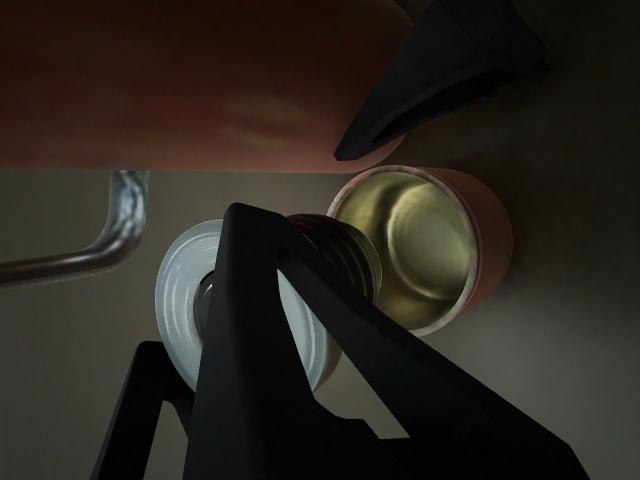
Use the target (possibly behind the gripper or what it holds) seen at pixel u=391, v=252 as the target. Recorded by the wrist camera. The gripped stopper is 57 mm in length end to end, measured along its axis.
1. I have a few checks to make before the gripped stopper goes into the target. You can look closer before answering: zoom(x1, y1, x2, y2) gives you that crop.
zoom(180, 90, 540, 450)
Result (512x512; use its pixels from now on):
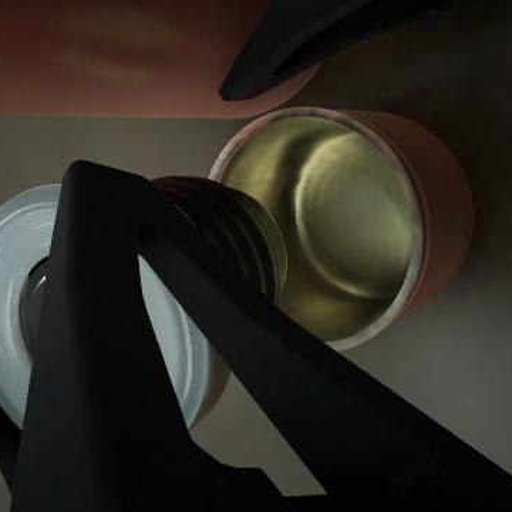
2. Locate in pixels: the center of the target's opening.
[301, 231]
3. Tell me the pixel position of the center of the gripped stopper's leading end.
[224, 253]
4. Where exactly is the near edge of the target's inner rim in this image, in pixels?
[407, 204]
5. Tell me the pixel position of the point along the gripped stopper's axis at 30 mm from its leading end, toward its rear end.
[154, 289]
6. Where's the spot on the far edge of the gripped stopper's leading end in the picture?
[169, 268]
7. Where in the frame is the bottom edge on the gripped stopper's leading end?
[245, 319]
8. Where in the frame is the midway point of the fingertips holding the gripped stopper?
[34, 277]
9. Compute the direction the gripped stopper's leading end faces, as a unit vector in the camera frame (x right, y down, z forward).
[0.49, -0.20, 0.85]
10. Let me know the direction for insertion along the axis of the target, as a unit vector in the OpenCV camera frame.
[0.58, -0.10, 0.81]
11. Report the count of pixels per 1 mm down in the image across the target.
3.9
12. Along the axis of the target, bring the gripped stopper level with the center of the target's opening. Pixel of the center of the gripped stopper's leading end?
[285, 238]
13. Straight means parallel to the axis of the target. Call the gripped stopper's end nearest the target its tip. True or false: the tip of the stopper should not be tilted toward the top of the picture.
True
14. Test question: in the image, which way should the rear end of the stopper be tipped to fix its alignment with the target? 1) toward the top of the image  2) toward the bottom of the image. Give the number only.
1
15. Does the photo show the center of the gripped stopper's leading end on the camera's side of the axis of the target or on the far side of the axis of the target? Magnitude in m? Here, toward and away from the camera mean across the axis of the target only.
far side, 0.0051 m
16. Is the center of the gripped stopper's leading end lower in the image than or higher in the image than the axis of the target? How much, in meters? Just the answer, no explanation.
lower, 0.0007 m
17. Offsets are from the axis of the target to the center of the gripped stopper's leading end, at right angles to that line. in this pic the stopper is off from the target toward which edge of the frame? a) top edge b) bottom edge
b
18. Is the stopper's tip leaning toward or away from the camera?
It's leaning away from the camera.
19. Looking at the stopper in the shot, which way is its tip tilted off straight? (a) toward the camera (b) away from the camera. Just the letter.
b
